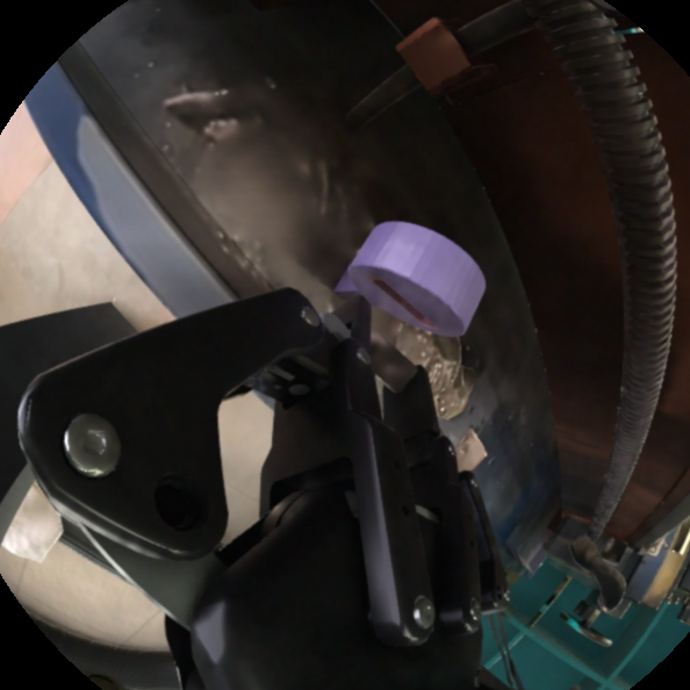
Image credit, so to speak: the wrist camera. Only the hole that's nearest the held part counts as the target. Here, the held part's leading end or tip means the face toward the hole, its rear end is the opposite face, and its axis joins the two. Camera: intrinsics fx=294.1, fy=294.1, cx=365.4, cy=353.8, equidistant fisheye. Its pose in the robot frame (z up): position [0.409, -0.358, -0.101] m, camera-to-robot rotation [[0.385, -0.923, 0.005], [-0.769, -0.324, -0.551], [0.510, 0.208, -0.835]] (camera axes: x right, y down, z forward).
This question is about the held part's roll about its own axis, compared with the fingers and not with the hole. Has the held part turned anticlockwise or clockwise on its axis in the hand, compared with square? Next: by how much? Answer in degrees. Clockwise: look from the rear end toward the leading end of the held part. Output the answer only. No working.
Anticlockwise, 25°
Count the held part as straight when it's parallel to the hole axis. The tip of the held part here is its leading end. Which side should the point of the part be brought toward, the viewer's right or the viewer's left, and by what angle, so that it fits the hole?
The viewer's left, 11°
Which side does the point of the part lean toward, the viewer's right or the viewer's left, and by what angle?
The viewer's right, 11°
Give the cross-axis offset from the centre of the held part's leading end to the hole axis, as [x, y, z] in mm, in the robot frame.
[-0.7, -4.8, -7.0]
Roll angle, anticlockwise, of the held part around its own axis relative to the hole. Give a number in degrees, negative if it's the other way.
28
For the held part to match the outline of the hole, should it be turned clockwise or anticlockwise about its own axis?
Clockwise
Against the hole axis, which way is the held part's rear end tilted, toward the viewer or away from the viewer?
Toward
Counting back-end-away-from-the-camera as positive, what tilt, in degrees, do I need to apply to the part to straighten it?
4 degrees
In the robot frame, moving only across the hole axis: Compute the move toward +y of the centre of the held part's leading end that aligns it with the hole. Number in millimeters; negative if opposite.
-5
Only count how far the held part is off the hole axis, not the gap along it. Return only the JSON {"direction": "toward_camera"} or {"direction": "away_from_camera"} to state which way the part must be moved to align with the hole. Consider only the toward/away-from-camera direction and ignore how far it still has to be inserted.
{"direction": "away_from_camera"}
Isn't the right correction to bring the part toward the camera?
No
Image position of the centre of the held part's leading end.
(384, 340)
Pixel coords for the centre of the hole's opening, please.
(404, 304)
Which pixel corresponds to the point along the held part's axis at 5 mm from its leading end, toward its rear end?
(377, 349)
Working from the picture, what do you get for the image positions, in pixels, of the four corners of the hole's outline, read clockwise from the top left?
(370, 280), (382, 280), (435, 326), (422, 323)
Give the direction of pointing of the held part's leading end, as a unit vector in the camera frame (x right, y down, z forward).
[0.64, -0.75, 0.14]
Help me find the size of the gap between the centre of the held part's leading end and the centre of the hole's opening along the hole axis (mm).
21 mm
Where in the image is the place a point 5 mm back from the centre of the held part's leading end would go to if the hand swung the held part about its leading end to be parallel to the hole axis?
(379, 350)
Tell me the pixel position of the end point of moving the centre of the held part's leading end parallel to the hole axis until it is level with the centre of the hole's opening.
(407, 299)
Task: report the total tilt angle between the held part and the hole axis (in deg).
12°
